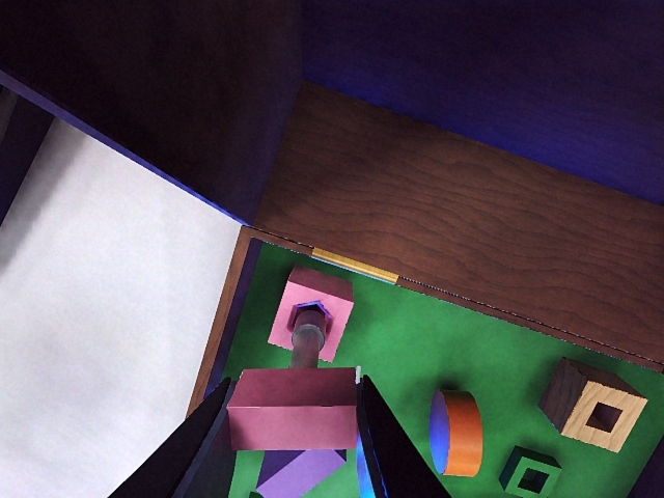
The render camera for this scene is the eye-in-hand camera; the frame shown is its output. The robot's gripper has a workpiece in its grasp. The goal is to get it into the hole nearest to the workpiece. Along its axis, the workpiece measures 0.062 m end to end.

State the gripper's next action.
It's lined up and straight, so guide it straight in.
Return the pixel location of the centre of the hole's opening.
(310, 323)
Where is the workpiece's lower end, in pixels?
(310, 324)
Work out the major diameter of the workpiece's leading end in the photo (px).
31 px
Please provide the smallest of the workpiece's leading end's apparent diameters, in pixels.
29 px
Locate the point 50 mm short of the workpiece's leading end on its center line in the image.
(298, 399)
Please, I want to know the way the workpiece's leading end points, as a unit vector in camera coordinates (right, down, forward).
[0.02, -0.21, 0.98]
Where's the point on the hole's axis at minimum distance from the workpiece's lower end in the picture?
(310, 324)
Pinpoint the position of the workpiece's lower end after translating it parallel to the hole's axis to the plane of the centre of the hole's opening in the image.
(311, 323)
